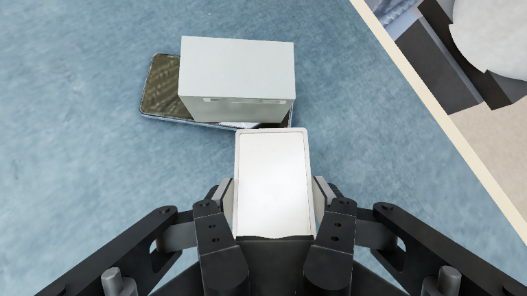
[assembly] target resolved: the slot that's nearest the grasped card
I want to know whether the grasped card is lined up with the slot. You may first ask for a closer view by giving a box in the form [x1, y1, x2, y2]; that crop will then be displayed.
[170, 86, 380, 296]
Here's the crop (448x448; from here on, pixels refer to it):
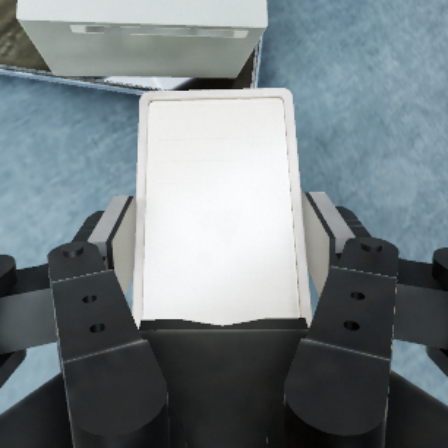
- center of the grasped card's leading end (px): [215, 91]
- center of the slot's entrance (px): [160, 31]
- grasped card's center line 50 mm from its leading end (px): [218, 228]
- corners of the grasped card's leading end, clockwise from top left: [142, 91], [289, 87], [287, 92], [143, 96]
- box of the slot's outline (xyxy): [82, 25, 236, 36]
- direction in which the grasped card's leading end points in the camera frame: [-0.01, -0.94, 0.34]
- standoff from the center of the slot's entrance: 24.2 mm
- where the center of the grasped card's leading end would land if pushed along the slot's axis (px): [214, 30]
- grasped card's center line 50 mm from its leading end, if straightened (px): [217, 229]

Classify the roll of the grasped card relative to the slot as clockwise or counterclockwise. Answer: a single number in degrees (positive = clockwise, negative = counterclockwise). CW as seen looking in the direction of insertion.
-8

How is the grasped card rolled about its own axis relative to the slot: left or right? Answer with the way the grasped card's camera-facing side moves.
left

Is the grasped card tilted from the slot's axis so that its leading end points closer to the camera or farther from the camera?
farther

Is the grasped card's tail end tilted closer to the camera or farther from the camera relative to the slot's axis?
closer
